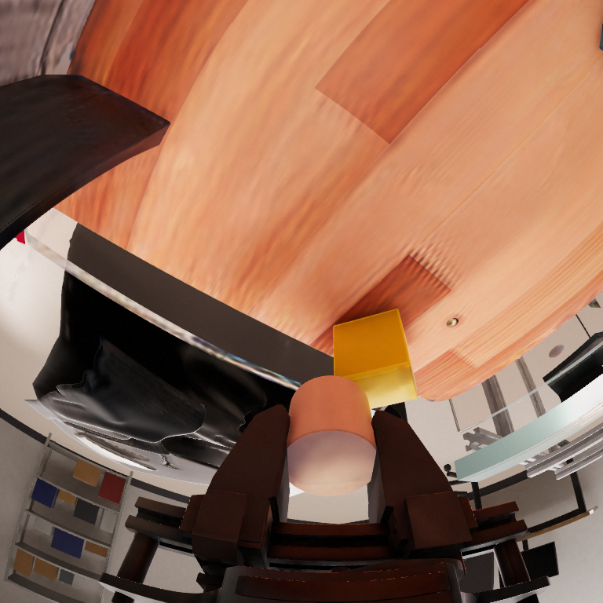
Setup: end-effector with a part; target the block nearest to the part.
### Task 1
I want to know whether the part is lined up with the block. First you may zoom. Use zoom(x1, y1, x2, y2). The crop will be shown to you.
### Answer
zoom(170, 280, 480, 590)
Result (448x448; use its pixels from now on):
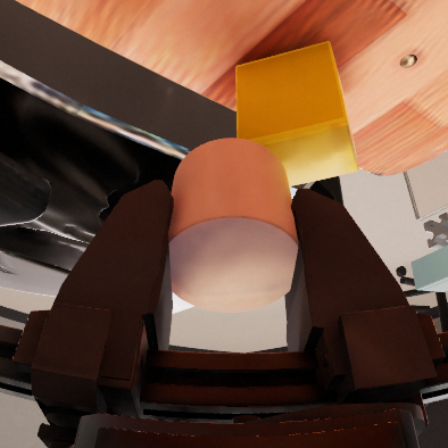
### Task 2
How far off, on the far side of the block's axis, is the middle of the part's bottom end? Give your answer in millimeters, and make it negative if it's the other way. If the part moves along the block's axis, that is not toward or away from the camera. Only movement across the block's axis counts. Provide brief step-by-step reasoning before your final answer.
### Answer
Leading end at [230, 185], block at [302, 161]
Gap along the axis ≈ 8.8 mm
Pushed straight on, it lands at [230, 156]
Its miss has a component of 10.5 px nearer to the camera
Scale that way ≈ 1.91 px/mm
Offset = 10.5 / 1.91 = 5.5 mm
Answer: -5.5
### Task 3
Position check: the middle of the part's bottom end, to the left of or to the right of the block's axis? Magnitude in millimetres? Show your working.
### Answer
Leading end at [230, 185], block at [302, 161]
Gap along the axis ≈ 8.8 mm
Pushed straight on, it lands at [230, 156]
Its miss has a component of 72.0 px to the left
Scale that way ≈ 3.72 px/mm
Offset = 72.0 / 3.72 = 19.4 mm
Answer: 19.4 mm left
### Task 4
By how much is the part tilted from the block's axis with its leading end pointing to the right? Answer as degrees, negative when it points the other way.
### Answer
-3
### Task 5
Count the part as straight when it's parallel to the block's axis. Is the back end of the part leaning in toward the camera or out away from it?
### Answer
toward
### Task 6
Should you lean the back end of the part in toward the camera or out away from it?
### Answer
away
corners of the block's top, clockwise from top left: [235, 147], [348, 121], [360, 172], [265, 193]
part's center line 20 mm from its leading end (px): [231, 238]
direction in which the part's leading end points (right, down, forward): [0.07, -0.27, 0.96]
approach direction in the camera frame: [0.05, -0.67, 0.74]
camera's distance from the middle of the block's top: 12.4 cm
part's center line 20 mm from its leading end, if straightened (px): [230, 259]
